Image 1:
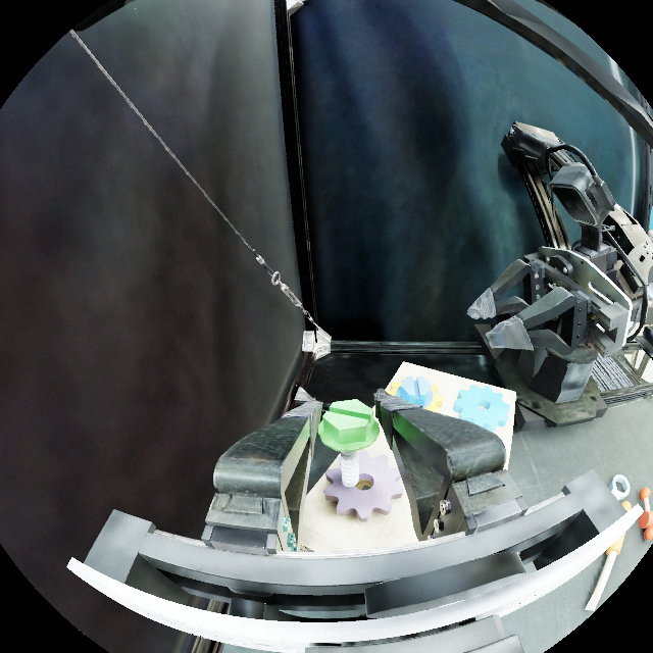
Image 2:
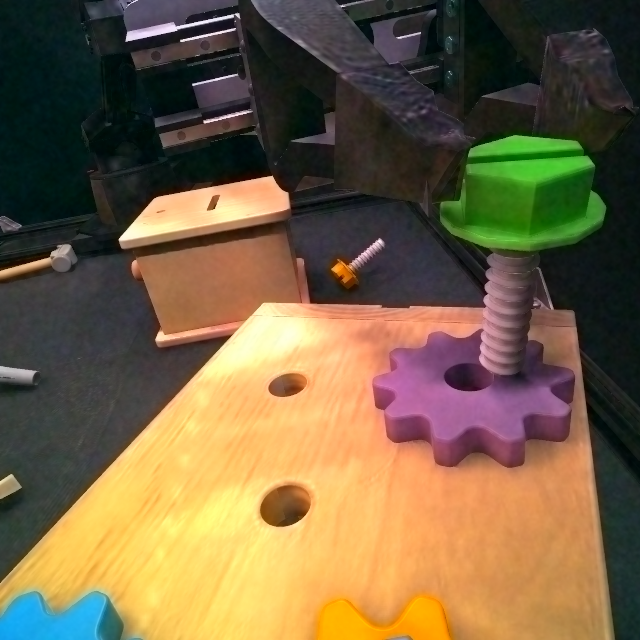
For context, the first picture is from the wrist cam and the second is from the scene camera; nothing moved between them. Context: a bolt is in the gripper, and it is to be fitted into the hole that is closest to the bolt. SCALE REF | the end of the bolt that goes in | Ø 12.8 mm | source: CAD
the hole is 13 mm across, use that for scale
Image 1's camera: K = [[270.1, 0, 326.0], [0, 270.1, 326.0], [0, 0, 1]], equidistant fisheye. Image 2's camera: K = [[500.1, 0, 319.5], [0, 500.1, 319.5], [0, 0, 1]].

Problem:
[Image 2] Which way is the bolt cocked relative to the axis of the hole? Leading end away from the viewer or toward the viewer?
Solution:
away
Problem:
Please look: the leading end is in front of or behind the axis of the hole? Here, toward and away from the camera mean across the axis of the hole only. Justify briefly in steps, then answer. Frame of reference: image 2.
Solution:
Image 2: leading end at (499, 364), hole at (468, 376)
Image 1: leading end at (350, 481), hole at (364, 481)
Let g be the gap along the axis, d the offset away from image 2's camera, and s the offset to the right in image 2
s ≈ 8.1 mm
In image 2 it looks 3.3 mm out along the axis: 0.81 g + 0.59 d - 0.02 s = 3.3
In image 1 it looks 0.1 mm out along the axis: 0.46 g - 0.82 d + 0.33 s = 0.1
Solving: g = 1.4 mm, d = 3.9 mm
Answer: behind
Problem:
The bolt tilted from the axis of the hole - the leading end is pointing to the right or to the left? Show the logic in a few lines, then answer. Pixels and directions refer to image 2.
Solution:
Leading end at (499, 364)
50 mm back along its center line: (517, 198)
If it were straight, that would be at (500, 187)
The difference has a component of 15.5 px to the right
At about 4.73 px/mm, that's 15.5 / 4.73 = 3.3 mm
Its tail end leans asin(3.3 / 50) = 4° that way, so its leading end points to the left
Answer: left
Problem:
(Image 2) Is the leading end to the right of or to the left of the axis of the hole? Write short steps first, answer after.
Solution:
Leading end at (499, 364), hole at (468, 376)
Gap along the axis ≈ 1.4 mm
Pushed straight in, it lands at (499, 368)
Its miss has a component of 30.5 px to the right
Scale that way ≈ 3.75 px/mm
Offset = 30.5 / 3.75 = 8.1 mm
Answer: right
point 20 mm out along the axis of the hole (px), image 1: (364, 466)
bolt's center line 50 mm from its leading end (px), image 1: (348, 427)
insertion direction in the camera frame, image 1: [0.08, 0.87, 0.49]
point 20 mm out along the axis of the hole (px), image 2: (467, 313)
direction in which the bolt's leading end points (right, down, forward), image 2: [0.13, 0.79, 0.60]
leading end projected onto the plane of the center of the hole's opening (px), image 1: (350, 482)
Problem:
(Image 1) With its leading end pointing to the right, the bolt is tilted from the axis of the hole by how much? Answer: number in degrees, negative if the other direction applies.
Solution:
0
